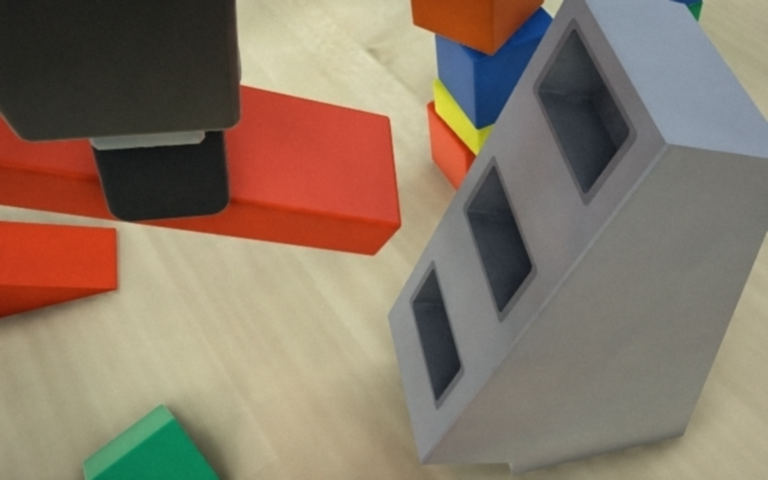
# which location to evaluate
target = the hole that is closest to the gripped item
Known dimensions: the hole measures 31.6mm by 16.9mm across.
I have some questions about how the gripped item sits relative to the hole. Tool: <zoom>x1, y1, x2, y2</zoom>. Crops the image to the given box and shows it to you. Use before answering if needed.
<zoom>200, 0, 610, 410</zoom>
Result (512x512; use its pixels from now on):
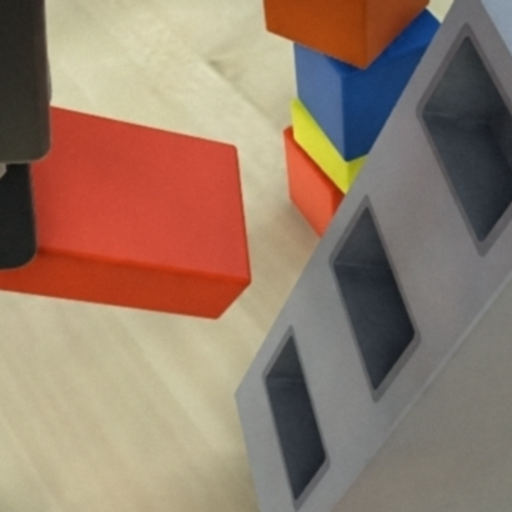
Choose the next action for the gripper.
Tilt the gripped item's rear end 3° down in the image and 3° away from the camera, pivoting on its leading end. Turn it 12° counterclockwise, as seen from its rear end. Move the gripped item 9 mm down in the image and 5 mm towards the camera. Then slide it straight in.
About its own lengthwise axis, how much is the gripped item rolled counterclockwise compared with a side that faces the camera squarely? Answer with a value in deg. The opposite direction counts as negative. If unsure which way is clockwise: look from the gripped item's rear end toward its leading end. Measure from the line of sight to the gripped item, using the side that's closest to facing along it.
35
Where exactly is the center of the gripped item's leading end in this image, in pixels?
(228, 232)
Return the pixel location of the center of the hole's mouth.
(370, 296)
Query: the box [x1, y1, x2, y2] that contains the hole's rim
[332, 204, 415, 392]
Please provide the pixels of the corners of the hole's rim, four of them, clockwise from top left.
(367, 204), (415, 334), (374, 392), (332, 263)
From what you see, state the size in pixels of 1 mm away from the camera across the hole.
2.6
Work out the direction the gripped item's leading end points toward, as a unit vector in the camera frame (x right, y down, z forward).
[0.90, 0.13, 0.41]
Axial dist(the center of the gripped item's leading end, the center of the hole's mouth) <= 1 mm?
no
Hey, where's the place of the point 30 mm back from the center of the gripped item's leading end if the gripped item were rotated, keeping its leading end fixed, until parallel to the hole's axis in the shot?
(64, 214)
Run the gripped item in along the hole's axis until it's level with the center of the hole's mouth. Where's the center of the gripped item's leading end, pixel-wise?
(362, 246)
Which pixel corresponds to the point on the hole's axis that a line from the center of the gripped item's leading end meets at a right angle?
(234, 284)
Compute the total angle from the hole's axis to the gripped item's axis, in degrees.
4°
